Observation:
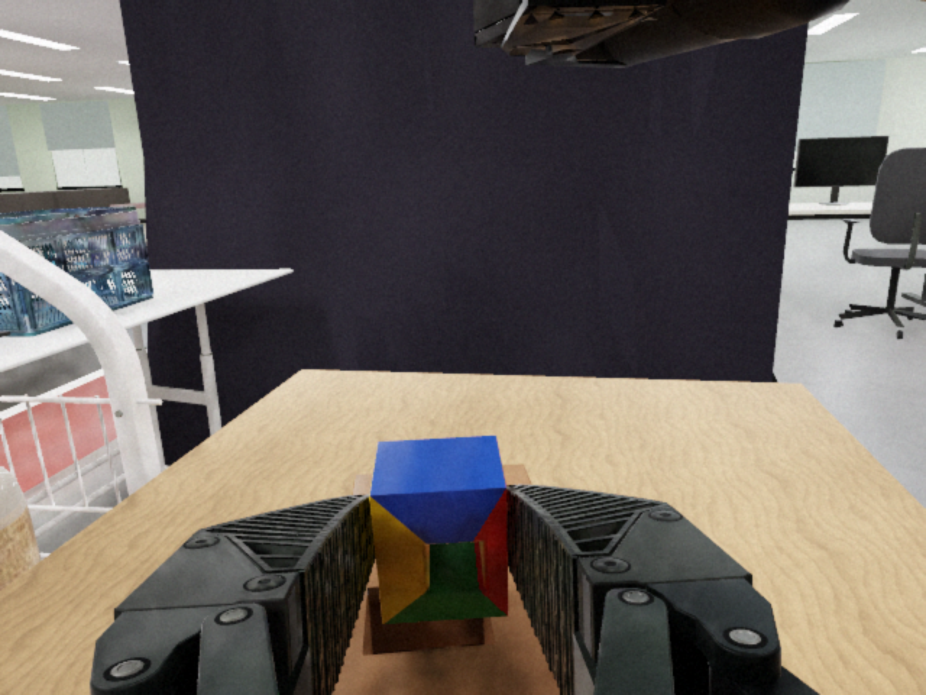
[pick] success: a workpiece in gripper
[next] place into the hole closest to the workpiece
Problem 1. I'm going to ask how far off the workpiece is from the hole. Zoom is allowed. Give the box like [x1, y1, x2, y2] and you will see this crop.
[280, 325, 650, 695]
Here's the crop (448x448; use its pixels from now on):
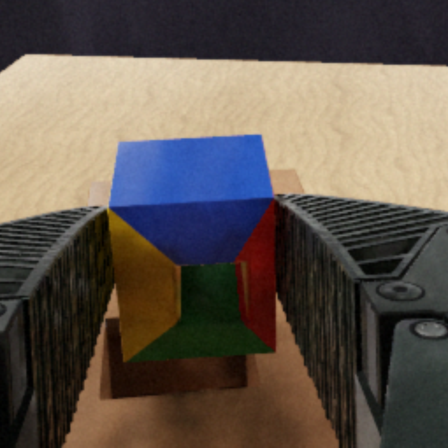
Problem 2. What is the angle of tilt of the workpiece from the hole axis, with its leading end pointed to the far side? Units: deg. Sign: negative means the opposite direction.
+5.2
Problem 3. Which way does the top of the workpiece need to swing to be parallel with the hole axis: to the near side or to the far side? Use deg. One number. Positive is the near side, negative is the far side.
-5.2
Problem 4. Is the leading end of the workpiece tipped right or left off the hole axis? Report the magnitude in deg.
right, 0.9 degrees
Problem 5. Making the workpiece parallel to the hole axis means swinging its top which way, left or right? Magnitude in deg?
right, 0.9 degrees
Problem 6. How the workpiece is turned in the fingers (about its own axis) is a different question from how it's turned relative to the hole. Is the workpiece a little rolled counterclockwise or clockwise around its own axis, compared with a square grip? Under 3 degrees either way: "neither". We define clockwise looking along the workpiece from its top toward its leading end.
neither
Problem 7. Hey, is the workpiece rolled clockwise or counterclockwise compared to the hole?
clockwise
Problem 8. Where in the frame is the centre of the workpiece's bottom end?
(199, 316)
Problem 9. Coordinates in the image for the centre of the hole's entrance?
(178, 349)
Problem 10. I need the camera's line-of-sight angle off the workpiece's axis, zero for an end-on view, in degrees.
49.1 degrees
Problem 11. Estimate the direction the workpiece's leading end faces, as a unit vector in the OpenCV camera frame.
[0.04, 0.93, 0.36]
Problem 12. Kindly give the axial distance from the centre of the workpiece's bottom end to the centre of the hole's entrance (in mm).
8.7 mm
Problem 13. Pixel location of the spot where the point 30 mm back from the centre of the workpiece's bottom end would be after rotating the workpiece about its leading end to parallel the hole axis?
(193, 186)
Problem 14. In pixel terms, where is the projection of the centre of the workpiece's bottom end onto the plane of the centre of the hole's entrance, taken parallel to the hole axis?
(200, 351)
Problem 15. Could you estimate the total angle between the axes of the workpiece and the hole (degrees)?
5.3 degrees
